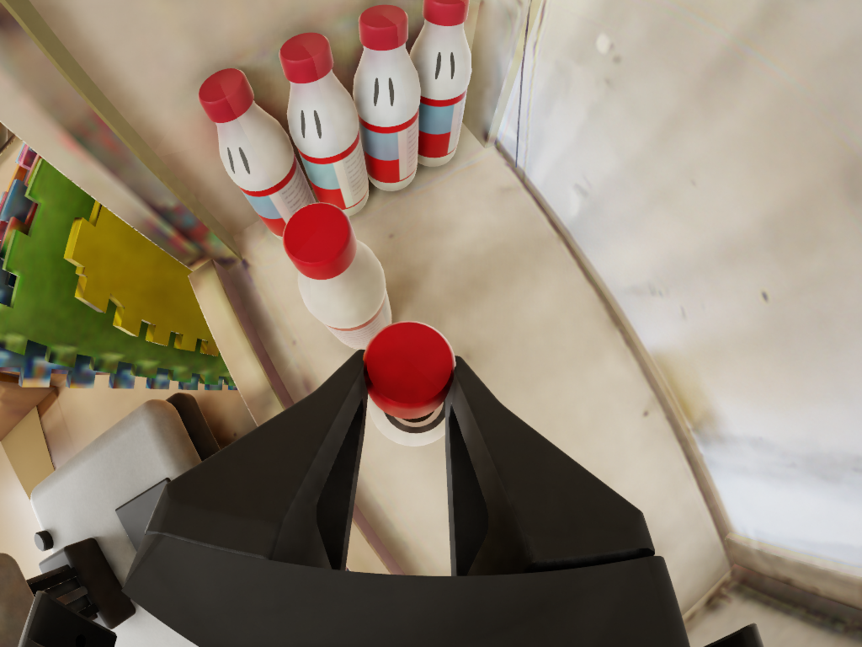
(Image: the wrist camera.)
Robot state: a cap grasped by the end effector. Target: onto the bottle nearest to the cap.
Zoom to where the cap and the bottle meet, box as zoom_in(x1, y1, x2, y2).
zoom_in(320, 300, 540, 520)
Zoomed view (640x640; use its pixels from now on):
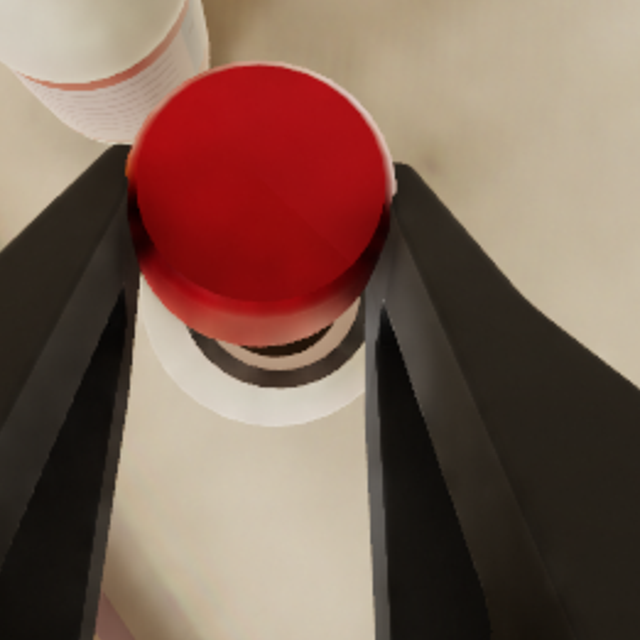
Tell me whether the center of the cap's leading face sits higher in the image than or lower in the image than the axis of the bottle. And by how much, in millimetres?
6.4 mm higher
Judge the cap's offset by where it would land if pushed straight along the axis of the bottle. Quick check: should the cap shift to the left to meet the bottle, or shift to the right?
It should shift to the right.
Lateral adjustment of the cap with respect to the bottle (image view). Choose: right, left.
Right
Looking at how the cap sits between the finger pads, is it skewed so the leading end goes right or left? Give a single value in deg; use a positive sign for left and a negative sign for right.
0.0
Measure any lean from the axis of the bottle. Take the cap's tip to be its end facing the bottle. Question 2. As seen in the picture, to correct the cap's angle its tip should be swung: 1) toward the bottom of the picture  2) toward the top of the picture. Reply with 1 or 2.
2
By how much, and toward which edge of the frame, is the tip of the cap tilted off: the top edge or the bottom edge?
12.0° toward the bottom edge
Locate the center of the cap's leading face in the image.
(257, 224)
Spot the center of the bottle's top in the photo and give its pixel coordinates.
(279, 288)
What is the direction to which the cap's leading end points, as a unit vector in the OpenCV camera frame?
[-0.08, 0.40, 0.91]
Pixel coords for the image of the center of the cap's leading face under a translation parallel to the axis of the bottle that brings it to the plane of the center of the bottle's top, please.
(257, 228)
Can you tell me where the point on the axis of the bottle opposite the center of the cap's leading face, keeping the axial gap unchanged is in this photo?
(280, 288)
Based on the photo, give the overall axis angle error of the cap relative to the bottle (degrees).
12.0
